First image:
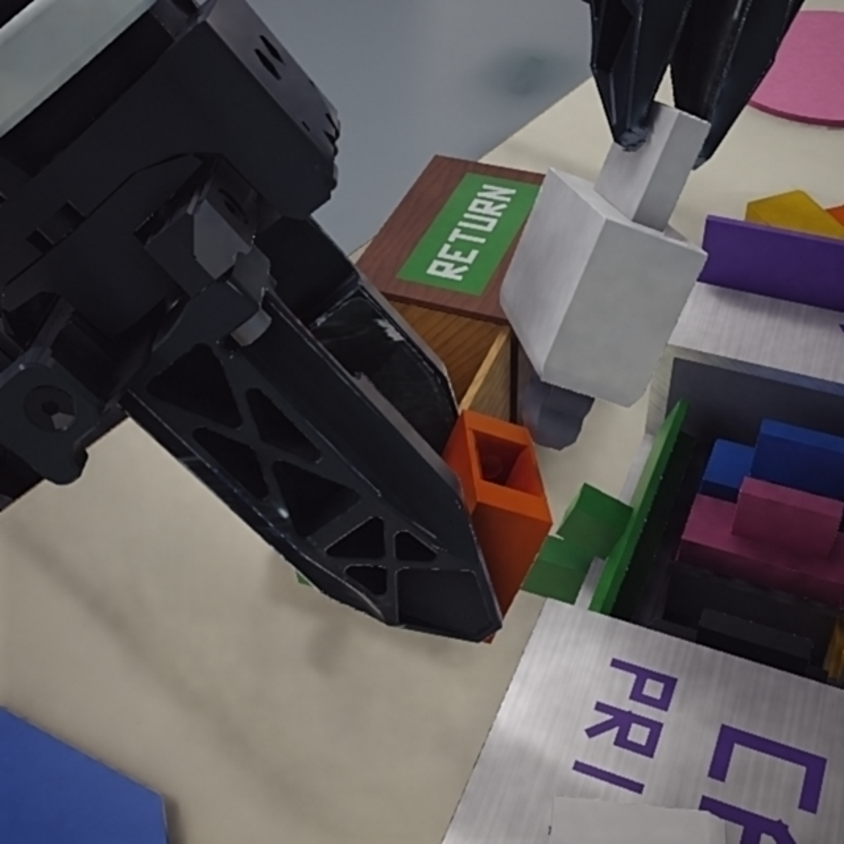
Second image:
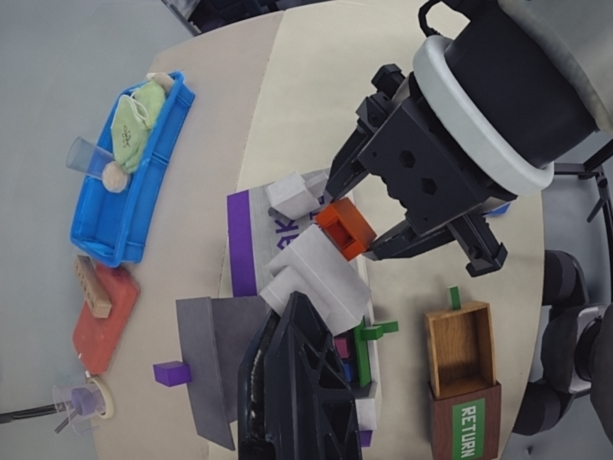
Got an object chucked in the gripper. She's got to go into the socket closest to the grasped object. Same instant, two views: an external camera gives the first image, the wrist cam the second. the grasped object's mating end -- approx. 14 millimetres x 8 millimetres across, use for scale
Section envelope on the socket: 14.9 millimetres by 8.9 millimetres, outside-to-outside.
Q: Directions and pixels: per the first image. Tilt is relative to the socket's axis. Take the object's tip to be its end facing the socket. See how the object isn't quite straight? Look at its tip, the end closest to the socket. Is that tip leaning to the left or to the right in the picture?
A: Right
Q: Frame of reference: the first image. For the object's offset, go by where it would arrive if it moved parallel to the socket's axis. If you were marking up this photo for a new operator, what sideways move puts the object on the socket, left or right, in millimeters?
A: Left, 3.6 mm
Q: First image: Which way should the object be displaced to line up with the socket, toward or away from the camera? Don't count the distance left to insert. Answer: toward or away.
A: toward
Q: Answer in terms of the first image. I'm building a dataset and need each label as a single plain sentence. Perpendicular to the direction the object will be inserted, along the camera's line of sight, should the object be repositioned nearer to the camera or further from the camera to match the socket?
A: It should be repositioned nearer to the camera.
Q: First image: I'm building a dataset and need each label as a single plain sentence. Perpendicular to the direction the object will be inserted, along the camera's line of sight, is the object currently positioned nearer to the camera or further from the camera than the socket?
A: It is positioned further from the camera.
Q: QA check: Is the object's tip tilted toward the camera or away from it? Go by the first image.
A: The tip is tilted 6° toward the camera.
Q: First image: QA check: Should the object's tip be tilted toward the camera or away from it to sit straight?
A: The tip should be tilted 6° away from the camera.
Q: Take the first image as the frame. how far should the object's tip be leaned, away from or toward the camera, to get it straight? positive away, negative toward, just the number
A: +6°
